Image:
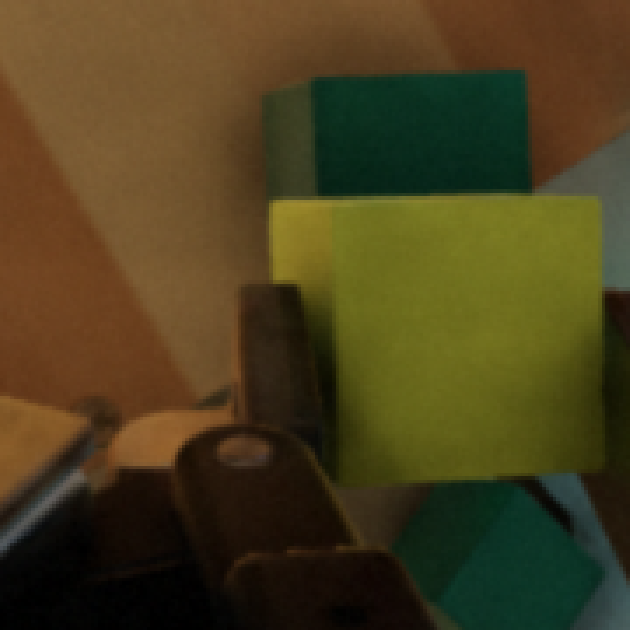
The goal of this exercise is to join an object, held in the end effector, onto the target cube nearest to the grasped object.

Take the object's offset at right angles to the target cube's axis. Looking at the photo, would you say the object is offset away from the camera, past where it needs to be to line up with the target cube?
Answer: No
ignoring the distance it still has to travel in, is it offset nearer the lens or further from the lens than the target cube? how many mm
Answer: nearer the lens, 6.3 mm
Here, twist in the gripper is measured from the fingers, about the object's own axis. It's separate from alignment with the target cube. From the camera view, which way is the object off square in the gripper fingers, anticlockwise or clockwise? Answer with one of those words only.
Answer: anticlockwise
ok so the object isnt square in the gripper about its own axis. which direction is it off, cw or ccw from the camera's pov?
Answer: ccw
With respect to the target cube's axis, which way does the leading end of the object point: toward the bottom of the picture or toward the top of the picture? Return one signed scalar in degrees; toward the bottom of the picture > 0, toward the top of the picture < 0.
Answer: -1.1
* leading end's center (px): [388, 315]
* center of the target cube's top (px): [427, 186]
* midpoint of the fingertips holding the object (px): [437, 350]
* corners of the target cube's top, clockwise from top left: [311, 75], [529, 67], [539, 293], [322, 309]
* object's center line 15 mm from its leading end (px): [428, 327]
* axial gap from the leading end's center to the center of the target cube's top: 8.3 mm
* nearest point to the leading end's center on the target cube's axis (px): [450, 186]
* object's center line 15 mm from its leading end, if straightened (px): [430, 324]
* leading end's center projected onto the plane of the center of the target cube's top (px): [368, 310]
